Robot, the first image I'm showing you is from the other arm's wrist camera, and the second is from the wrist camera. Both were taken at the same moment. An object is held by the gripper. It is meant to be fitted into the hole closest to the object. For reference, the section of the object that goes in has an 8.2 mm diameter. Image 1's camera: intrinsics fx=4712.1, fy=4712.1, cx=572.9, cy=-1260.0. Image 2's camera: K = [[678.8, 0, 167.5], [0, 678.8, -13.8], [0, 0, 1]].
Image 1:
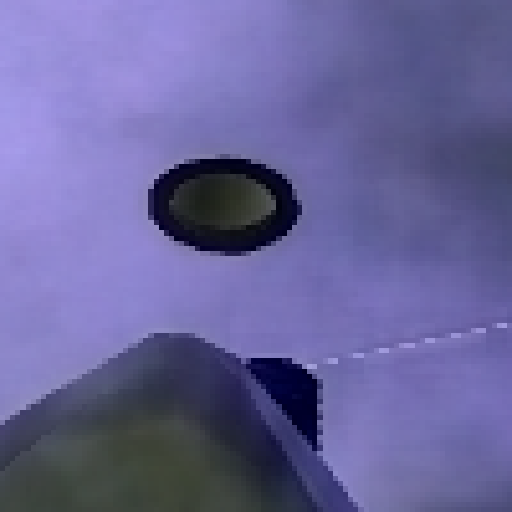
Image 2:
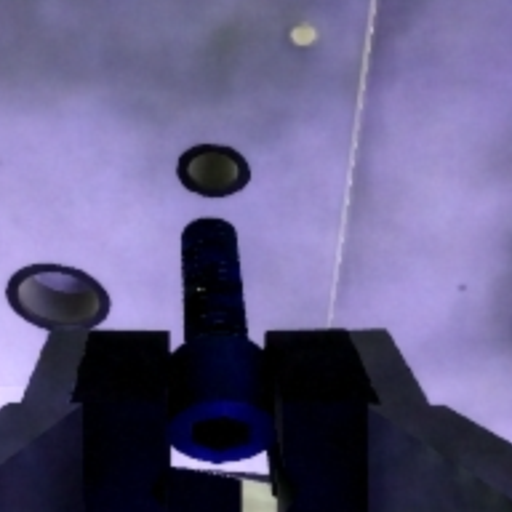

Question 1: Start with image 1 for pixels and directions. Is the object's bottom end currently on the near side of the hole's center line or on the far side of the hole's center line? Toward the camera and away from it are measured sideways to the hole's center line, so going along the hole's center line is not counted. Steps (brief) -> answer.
Image 1: leading end at (269, 382), hole at (223, 205)
Image 2: leading end at (208, 233), hole at (213, 171)
Let g be the gap along the axis, d the offset away from image 1's camera, and s the offset to the right in image 1
s ≈ 4.7 mm
In image 1 it looks 13.3 mm out along the axis: 0.81 g + 0.59 d = 13.3
In image 2 it looks -0.3 mm across the axis (right is positive): 0.92 d + 0.39 s = -0.3
Solving: g = 18.1 mm, d = -2.3 mm
So: near side
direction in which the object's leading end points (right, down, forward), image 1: [-0.03, -0.65, 0.76]
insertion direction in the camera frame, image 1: [0.00, -0.60, 0.80]
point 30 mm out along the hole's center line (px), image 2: (207, 330)
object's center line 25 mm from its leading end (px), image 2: (218, 406)
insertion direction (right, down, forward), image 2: [0.08, -0.49, 0.87]
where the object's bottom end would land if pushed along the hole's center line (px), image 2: (212, 148)
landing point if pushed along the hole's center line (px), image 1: (281, 191)
